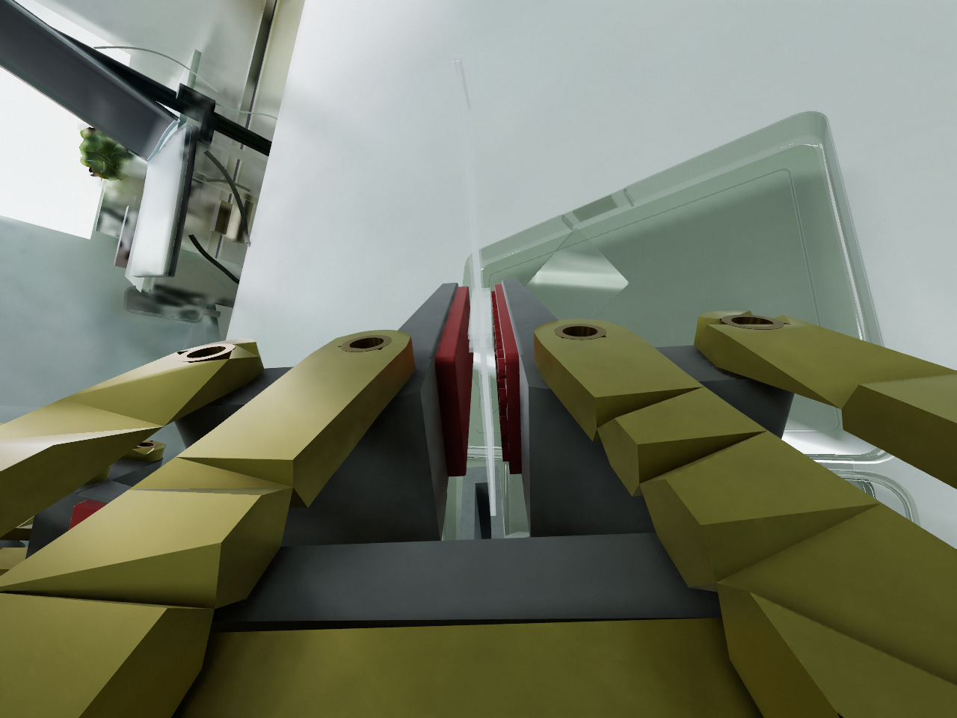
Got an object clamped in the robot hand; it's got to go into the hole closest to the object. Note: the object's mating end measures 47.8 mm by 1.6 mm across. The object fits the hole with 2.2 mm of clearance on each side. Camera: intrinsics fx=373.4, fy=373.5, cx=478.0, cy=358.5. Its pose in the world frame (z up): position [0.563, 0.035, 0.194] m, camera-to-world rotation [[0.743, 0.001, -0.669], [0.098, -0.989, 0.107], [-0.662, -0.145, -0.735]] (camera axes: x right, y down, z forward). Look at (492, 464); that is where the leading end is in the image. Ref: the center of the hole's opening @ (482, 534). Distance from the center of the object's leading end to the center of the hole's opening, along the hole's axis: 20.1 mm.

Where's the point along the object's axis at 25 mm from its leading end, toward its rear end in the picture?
(487, 403)
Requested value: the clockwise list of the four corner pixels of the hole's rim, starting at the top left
(475, 483), (489, 482), (494, 609), (473, 610)
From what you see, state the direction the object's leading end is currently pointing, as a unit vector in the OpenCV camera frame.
[0.08, 0.91, 0.40]
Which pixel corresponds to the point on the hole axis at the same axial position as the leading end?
(477, 488)
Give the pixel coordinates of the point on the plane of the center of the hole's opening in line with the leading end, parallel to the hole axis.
(496, 508)
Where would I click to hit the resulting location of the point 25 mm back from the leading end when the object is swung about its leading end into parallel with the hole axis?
(486, 402)
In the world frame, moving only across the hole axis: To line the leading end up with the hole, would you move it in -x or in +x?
+x
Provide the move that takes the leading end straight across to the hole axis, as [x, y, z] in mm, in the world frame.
[3.2, -6.4, 10.5]
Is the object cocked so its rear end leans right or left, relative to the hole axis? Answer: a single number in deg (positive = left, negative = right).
-0.7
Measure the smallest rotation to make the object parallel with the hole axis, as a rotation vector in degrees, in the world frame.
[0, -1, 1]
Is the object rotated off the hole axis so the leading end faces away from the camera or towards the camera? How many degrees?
1.1 degrees away
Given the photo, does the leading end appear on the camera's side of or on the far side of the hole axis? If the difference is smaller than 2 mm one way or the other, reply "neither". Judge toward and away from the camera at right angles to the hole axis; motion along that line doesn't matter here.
far side
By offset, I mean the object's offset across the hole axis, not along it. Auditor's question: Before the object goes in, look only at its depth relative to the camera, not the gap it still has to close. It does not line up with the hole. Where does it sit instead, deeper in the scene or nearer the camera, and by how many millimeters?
Deeper in the scene, 11 mm
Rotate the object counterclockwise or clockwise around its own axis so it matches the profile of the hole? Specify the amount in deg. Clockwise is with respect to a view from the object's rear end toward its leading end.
1.1 degrees counterclockwise
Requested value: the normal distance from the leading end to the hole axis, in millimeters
13
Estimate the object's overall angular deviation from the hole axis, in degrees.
1.4
